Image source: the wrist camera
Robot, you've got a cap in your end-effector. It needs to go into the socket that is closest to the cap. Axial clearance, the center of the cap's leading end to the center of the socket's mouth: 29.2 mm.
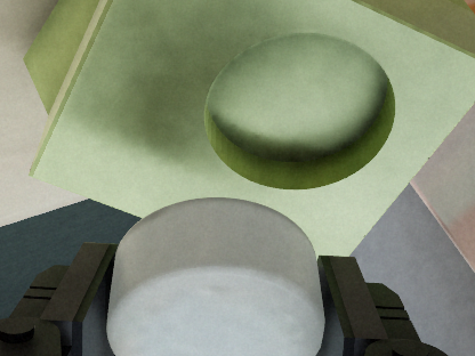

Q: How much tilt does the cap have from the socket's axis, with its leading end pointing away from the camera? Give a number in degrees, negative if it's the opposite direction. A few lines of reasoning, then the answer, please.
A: If it were straight, the cap would be seen about 45° from end-on
It's seen about 50° from end-on
Its tail end leans 50 - 45 = 5° farther from the camera, so its leading end points closer to the camera
Answer: -5
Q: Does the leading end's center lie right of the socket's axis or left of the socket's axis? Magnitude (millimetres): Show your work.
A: Leading end at (215, 266), socket at (298, 116)
Gap along the axis ≈ 29.2 mm
Pushed straight in, it lands at (217, 171)
Its miss has a component of 83.8 px left
Scale that way ≈ 4.61 px/mm
Offset = 83.8 / 4.61 = 18.2 mm
Answer: 18.2 mm left
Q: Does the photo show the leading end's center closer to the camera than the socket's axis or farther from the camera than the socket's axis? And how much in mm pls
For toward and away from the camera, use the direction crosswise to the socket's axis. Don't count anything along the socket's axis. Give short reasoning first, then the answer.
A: Leading end at (215, 266), socket at (298, 116)
Gap along the axis ≈ 29.2 mm
Pushed straight in, it lands at (217, 171)
Its miss has a component of 51.9 px farther from the camera
Scale that way ≈ 3.69 px/mm
Offset = 51.9 / 3.69 = 14.1 mm
Answer: 14.1 mm farther
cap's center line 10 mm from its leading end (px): (215, 309)
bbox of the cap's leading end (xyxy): [114, 194, 315, 327]
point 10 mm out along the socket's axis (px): (302, 144)
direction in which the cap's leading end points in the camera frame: [0.00, -0.64, 0.77]
